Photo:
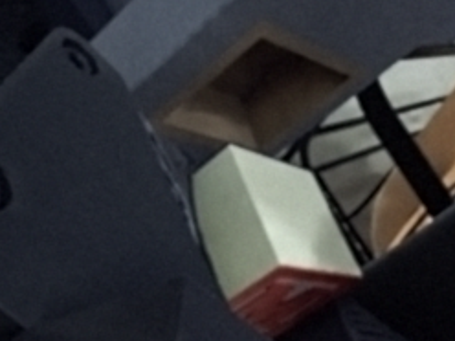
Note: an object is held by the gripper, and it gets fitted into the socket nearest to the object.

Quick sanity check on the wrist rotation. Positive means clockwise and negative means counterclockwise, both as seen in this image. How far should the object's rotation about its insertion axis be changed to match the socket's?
-4°

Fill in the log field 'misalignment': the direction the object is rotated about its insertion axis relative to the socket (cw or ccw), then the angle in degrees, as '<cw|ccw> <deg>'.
cw 4

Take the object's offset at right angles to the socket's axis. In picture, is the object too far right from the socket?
No

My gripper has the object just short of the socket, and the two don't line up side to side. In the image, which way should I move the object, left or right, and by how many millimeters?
Right, 14.0 mm

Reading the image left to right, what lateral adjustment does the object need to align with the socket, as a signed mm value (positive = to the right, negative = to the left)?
+14.0 mm

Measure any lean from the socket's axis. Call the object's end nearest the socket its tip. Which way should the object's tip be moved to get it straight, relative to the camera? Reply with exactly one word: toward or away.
toward

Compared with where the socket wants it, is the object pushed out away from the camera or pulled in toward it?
Pushed out

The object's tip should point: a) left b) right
b

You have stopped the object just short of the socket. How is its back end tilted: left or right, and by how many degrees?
Right, 4°

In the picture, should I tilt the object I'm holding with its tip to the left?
No
